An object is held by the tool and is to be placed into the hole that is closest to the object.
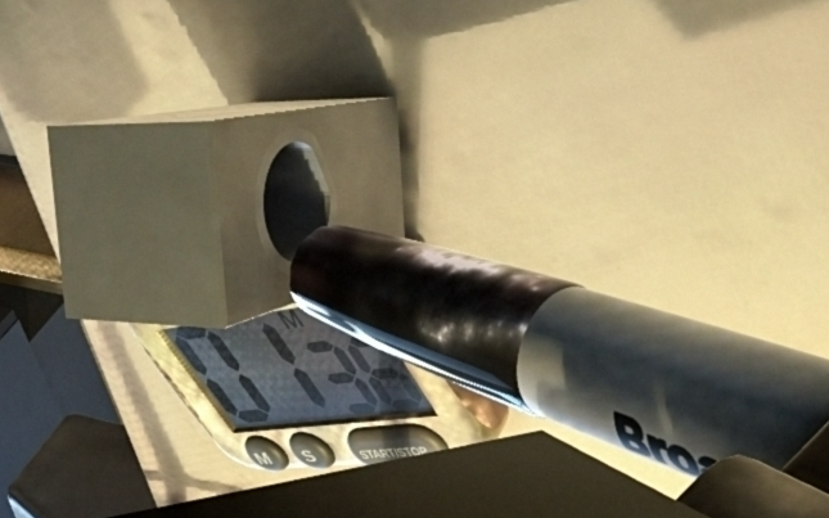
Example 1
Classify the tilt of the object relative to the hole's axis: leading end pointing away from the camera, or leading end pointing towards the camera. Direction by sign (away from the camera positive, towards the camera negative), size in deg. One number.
+18

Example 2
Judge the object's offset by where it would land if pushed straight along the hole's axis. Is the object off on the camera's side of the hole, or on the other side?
the camera's side

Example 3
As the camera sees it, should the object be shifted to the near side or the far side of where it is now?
the far side

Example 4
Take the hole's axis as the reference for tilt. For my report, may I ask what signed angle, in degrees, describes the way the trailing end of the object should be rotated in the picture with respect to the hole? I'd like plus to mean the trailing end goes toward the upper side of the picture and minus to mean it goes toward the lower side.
+10°

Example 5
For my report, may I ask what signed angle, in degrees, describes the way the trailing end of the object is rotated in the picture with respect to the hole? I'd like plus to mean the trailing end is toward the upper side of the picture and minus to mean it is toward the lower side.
-10°

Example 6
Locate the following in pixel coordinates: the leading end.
(324, 270)

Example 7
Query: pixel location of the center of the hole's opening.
(298, 202)

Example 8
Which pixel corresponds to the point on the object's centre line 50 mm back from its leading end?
(551, 348)

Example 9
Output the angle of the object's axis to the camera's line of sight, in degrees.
41°

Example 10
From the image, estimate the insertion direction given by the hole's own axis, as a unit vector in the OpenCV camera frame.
[-0.87, -0.03, 0.50]

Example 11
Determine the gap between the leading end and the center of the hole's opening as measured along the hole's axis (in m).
0.007 m

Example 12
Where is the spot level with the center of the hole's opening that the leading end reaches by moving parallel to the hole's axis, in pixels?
(289, 268)
